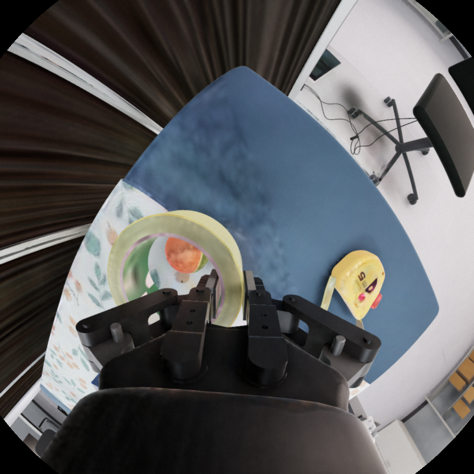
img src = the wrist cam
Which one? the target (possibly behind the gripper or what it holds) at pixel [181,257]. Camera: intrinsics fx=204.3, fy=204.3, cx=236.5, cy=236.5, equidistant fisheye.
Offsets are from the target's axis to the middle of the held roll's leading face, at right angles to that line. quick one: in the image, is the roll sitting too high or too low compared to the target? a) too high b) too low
b

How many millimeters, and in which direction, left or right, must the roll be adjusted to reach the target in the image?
6 mm, left

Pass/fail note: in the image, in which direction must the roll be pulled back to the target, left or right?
Left

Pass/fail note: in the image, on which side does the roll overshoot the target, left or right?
Right
